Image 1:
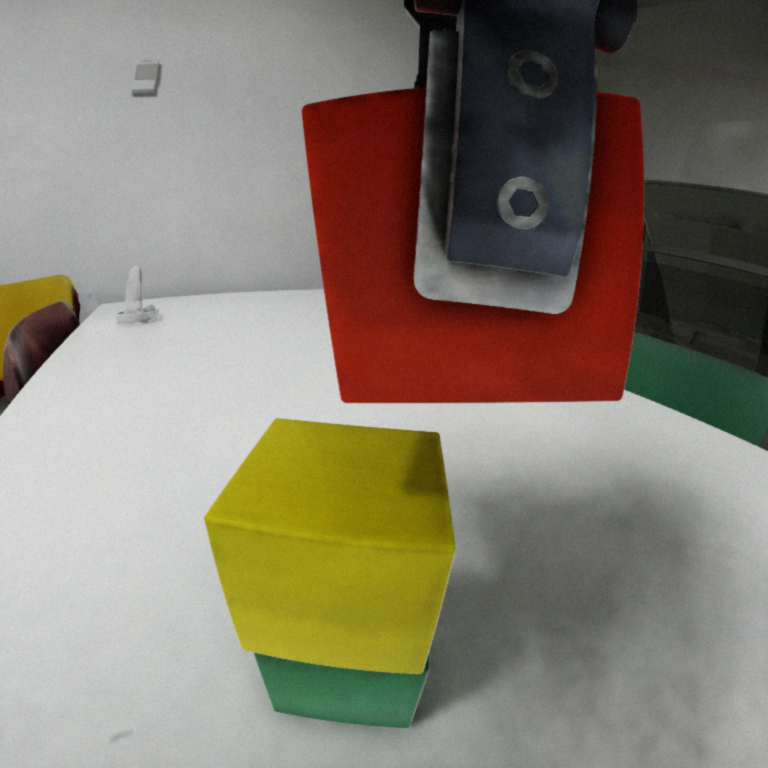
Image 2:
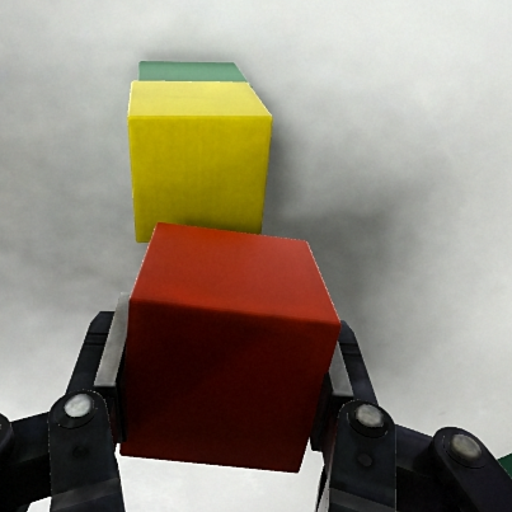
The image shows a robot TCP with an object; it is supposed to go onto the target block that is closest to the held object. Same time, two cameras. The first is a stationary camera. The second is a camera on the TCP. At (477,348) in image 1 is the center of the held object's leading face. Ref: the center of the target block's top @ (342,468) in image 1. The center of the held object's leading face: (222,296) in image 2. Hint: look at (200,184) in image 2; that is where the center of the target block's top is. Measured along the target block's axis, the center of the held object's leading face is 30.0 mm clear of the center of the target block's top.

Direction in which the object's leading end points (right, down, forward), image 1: [0.09, 0.89, 0.45]
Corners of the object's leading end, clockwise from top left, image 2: (156,220), (307,240), (279,361), (146,346)
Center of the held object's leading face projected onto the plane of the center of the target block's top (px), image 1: (459,466)

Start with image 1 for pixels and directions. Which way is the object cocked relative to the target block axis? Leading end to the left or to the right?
Right
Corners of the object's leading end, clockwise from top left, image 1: (384,317), (558,314), (623,403), (339,405)
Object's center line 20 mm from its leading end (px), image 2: (222,329)
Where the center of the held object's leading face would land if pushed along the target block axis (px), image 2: (212,248)

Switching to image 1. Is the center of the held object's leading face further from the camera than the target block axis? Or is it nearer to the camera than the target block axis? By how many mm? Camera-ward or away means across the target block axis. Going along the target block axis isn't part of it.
Further, 6 mm

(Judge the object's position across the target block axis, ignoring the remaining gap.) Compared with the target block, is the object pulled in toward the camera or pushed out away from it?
Pushed out

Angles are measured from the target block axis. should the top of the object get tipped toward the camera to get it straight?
no

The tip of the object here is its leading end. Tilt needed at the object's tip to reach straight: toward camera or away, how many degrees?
Toward, 8°

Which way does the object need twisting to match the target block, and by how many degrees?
Counterclockwise, 6°
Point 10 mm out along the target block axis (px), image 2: (203,196)
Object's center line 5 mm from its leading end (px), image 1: (477,326)
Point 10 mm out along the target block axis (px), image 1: (343,430)

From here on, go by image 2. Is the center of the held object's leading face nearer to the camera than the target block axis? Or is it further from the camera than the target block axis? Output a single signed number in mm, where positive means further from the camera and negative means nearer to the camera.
29

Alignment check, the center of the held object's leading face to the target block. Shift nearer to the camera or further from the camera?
Nearer

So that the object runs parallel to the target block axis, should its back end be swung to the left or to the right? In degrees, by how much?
Right, 6 degrees

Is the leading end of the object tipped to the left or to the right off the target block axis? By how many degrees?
Right, 6 degrees
